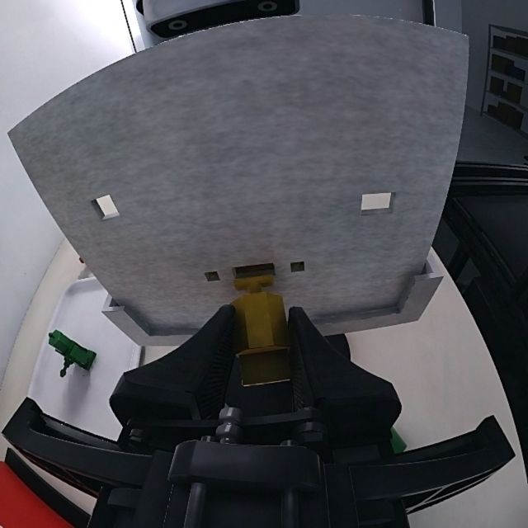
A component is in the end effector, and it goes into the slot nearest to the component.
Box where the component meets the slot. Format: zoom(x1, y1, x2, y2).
zoom(190, 220, 370, 400)
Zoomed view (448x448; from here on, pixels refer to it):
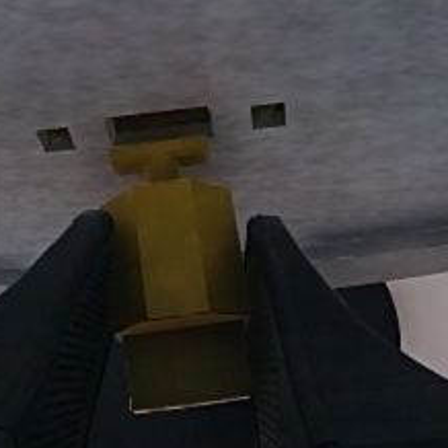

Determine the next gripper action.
Swing the component's tail end 8° to the left and 13° nearer to the camera, pivoting on its leading end. Turn it 4° anticlockwise, as seen from its tail end. Then slide it straight in.

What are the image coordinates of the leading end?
(159, 145)

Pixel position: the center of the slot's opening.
(159, 128)

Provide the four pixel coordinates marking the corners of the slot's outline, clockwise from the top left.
(105, 120), (207, 108), (213, 136), (114, 147)

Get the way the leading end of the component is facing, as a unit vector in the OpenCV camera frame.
[-0.13, -0.85, 0.51]

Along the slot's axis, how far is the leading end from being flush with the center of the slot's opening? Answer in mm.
5 mm

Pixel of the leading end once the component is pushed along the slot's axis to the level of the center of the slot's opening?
(159, 128)
